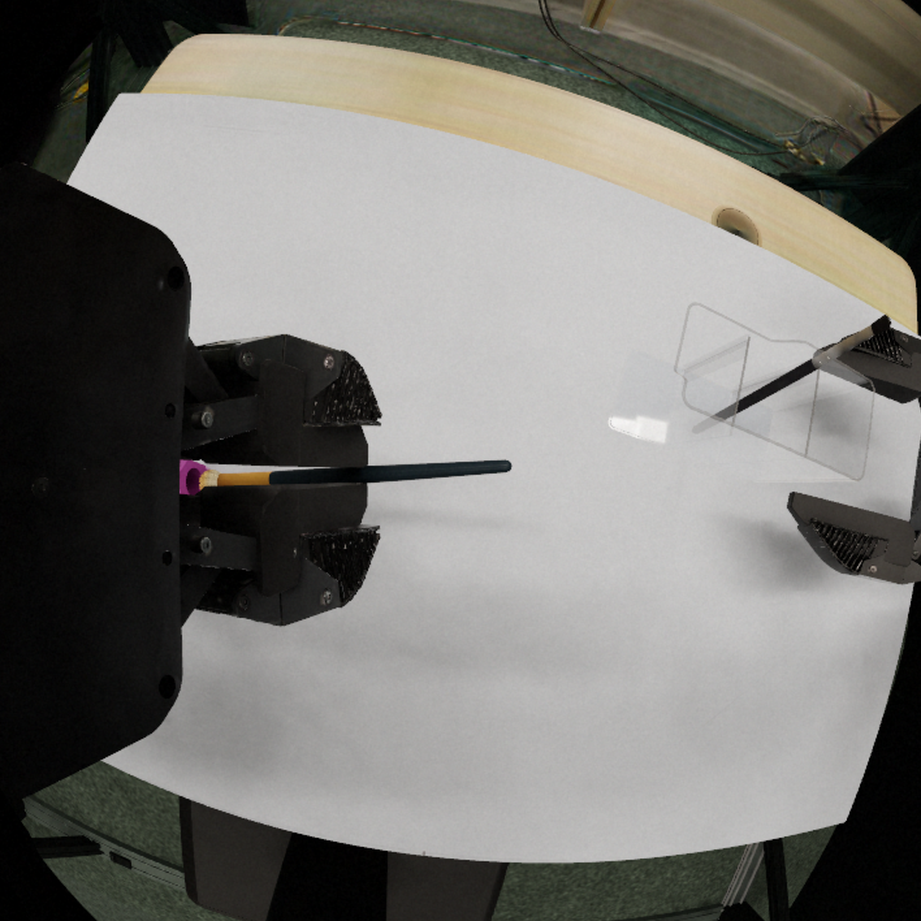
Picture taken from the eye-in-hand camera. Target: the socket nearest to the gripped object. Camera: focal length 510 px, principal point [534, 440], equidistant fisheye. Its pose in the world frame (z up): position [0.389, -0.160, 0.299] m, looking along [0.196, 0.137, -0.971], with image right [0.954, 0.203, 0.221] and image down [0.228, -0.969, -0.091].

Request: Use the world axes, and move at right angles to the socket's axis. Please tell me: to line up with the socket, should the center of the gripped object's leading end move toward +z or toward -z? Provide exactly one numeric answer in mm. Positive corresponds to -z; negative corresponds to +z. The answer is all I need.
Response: -3

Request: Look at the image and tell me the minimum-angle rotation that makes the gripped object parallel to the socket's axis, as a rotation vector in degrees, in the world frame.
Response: [0, 0, 0]

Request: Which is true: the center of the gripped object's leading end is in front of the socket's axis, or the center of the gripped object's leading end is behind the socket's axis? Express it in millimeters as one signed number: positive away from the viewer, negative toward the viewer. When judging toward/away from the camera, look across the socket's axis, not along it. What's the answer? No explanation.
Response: 4

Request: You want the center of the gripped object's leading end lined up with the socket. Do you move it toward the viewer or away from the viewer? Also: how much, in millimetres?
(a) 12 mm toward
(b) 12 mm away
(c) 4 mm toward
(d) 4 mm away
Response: c

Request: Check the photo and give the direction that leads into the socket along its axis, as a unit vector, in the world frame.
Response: [-0.86, -0.24, -0.44]

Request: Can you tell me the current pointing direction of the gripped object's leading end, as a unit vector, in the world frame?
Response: [-0.87, -0.24, -0.44]

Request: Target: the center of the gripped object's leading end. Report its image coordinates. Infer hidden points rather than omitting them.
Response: [202, 482]

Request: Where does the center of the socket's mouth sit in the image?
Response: [194, 482]

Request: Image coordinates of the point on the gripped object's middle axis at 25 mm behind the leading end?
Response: [234, 481]

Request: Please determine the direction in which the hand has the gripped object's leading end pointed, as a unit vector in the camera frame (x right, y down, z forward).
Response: [-0.97, 0.07, 0.22]

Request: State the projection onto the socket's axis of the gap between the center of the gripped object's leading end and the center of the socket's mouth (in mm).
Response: 2

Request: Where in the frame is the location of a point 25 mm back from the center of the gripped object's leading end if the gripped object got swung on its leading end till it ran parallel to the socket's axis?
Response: [234, 480]

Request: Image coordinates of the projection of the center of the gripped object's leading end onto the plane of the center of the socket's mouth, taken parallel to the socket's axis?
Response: [199, 482]
